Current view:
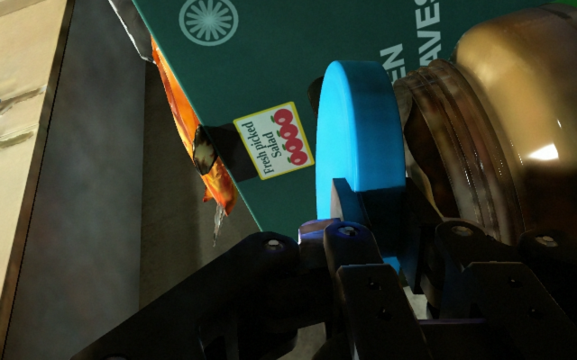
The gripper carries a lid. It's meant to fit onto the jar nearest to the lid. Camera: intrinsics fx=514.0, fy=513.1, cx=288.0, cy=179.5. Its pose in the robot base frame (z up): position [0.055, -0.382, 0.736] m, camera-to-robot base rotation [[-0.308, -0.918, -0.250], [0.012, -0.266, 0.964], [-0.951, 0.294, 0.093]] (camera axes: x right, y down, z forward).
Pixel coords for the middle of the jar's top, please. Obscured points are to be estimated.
[427, 188]

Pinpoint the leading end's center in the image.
[370, 184]

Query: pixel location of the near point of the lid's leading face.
[406, 178]

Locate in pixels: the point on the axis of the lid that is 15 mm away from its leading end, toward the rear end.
[332, 185]

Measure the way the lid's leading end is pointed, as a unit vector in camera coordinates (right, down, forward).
[1.00, -0.02, 0.07]

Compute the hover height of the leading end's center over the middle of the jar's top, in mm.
19 mm

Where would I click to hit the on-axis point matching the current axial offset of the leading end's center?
[378, 203]

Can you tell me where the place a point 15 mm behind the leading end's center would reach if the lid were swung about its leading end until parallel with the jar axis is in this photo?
[333, 195]

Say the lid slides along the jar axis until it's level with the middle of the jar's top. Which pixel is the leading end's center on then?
[418, 170]

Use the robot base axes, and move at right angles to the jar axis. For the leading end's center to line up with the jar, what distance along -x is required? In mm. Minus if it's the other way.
5

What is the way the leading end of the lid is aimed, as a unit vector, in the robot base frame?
[-0.31, 0.08, -0.95]

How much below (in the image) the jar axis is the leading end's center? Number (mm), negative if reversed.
-8

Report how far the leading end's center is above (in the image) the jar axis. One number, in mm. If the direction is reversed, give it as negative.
8

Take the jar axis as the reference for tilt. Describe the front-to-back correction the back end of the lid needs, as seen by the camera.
Leaning away from the camera

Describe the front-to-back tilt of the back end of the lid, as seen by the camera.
Leaning toward the camera

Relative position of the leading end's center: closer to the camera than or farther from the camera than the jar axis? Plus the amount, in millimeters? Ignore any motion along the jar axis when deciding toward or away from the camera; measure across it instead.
Unclear from this view: somewhere between 1 mm closer and 9 mm farther. A closer look or another angle would help.

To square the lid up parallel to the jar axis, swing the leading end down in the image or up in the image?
up

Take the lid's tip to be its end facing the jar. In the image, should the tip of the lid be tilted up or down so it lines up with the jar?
up

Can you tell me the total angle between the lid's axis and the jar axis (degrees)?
18.5 degrees
